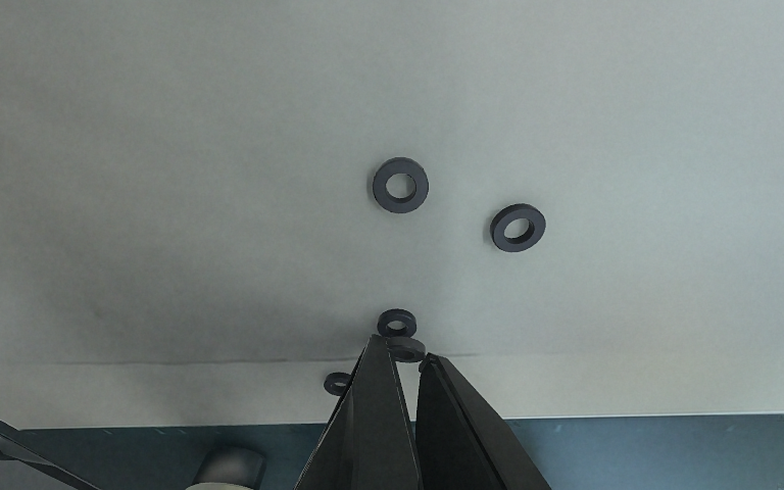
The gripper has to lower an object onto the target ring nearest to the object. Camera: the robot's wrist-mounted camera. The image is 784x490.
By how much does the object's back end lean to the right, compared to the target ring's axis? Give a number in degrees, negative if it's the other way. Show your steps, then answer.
Leading end at (404, 345)
10 mm back along its center line: (399, 395)
If it were straight, that would be at (405, 390)
The difference has a component of 5.4 px to the left
At about 5.19 px/mm, that's 5.4 / 5.19 = 1.0 mm
Its back end leans asin(1.0 / 10) = 6° that way, so its leading end points to the right
Answer: -6
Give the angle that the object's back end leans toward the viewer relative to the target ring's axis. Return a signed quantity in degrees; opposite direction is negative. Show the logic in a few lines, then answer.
If it were straight, the object would be seen about 53° from end-on
It's seen about 68° from end-on
Its back end leans 68 - 53 = 15° away from the viewer, so its leading end points toward the viewer
Answer: -15
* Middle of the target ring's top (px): (397, 328)
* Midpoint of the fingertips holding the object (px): (401, 346)
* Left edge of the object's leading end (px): (383, 343)
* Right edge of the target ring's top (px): (417, 328)
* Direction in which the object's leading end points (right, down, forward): [0.12, -0.73, 0.67]
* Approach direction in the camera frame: [0.02, -0.53, 0.85]
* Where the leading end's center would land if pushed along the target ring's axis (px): (404, 328)
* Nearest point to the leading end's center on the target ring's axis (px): (396, 345)
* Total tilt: 16 degrees
